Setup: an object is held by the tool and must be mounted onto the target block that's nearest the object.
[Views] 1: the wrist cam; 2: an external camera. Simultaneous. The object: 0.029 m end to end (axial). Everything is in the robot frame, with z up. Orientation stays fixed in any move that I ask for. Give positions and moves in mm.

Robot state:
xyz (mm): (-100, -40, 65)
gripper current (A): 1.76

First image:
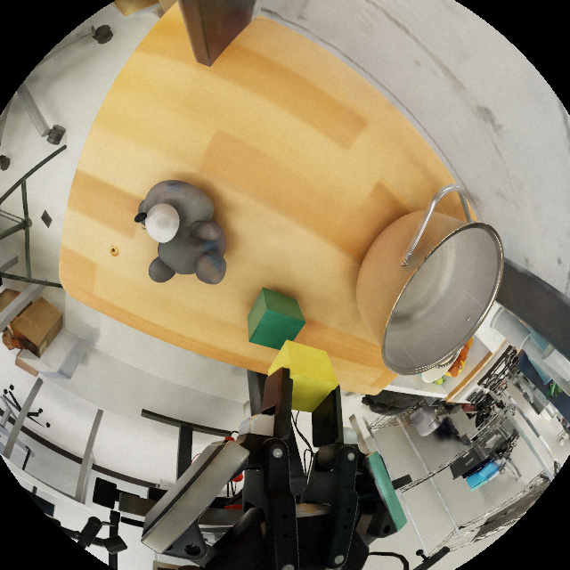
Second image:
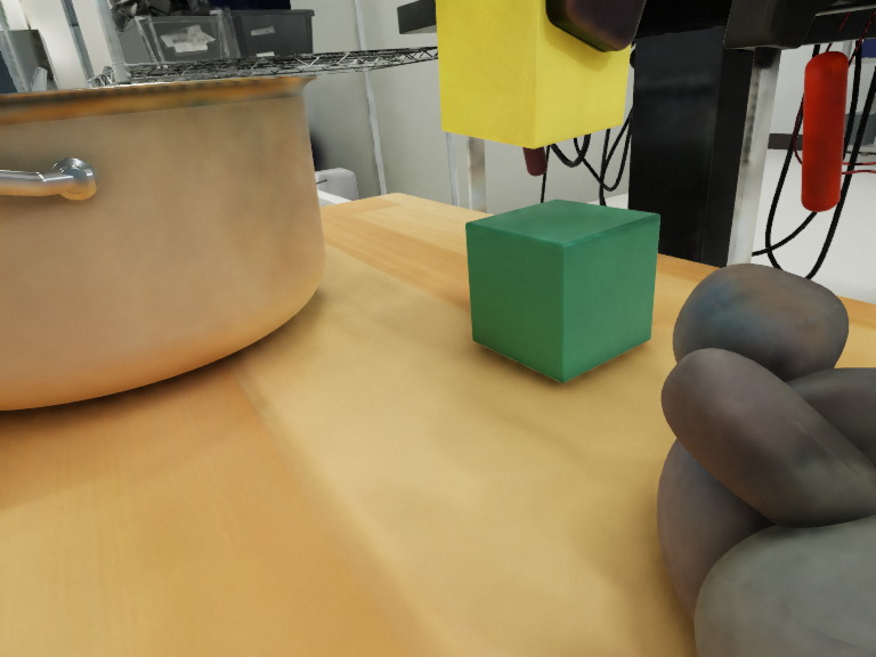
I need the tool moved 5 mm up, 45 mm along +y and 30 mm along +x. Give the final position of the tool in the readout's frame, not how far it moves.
(-70, 5, 70)
